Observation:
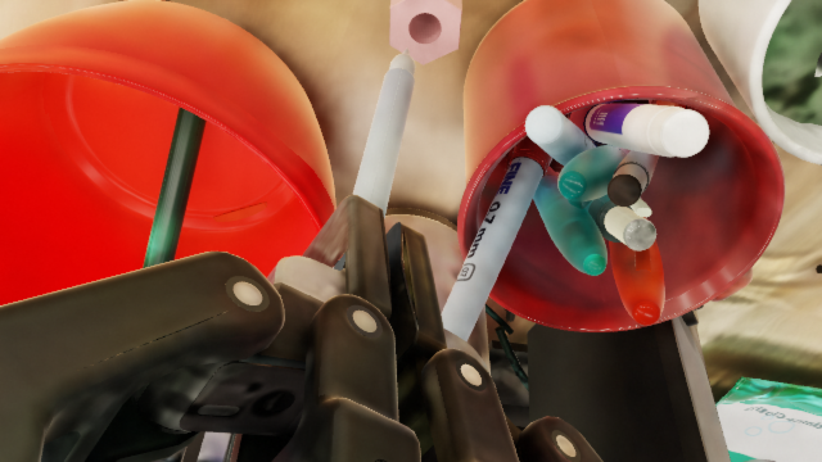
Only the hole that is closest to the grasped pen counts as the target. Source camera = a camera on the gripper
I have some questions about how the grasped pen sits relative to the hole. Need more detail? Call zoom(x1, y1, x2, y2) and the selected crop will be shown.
zoom(360, 0, 490, 130)
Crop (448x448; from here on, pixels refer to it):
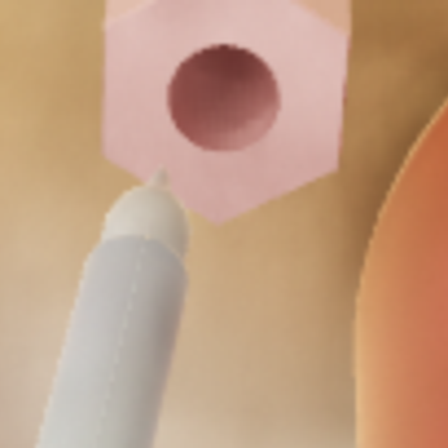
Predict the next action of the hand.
Swing the grasped pen's tail end 6 deg right and 10 deg towards the camera, pivoting on its leading end. Shift the grasped pen 4.5 mm right and 1.8 mm towards the camera. Then push it straight in.
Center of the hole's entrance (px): (223, 99)
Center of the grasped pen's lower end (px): (163, 167)
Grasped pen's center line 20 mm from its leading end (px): (124, 329)
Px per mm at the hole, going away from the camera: 11.6
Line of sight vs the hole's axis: 25 deg
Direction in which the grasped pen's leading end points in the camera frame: [0.14, -0.76, 0.63]
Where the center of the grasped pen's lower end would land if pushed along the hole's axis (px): (168, 116)
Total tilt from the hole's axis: 11 deg
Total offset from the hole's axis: 4.8 mm
